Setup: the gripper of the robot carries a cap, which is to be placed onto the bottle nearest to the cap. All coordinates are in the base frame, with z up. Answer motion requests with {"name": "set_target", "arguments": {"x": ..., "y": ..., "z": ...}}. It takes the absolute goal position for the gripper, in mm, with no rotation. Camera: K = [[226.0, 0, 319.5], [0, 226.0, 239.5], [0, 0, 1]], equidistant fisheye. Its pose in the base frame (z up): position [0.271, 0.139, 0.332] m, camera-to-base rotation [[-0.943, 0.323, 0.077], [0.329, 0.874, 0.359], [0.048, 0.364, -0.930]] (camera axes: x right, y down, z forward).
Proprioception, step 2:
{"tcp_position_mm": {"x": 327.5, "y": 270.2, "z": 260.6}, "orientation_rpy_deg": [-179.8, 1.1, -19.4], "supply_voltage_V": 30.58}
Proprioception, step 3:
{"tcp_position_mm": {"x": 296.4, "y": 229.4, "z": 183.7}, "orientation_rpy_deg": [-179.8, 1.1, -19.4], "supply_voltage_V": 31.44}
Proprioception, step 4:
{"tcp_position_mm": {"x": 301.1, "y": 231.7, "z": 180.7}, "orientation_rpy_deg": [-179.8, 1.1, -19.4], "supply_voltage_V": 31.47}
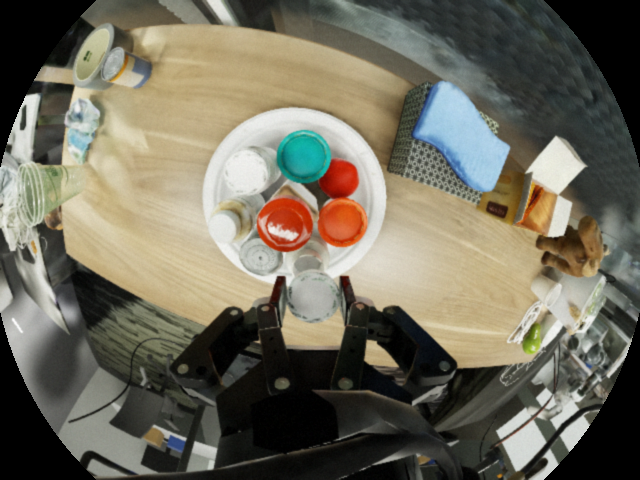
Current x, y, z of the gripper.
{"x": 301.1, "y": 231.7, "z": 180.7}
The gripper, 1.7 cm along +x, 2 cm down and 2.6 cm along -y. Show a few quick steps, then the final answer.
Now at {"x": 301.1, "y": 231.7, "z": 180.7}
Move by {"x": 17.0, "y": -26.0, "z": -20.0}
x: 301.1 + 17.0 = 318.1
y: 231.7 - 26.0 = 205.7
z: 180.7 - 20.0 = 160.7
Final answer: {"name": "set_target", "arguments": {"x": 318.1, "y": 205.7, "z": 160.7}}
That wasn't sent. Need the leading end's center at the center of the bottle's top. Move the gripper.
{"name": "set_target", "arguments": {"x": 305.1, "y": 230.5, "z": 142.6}}
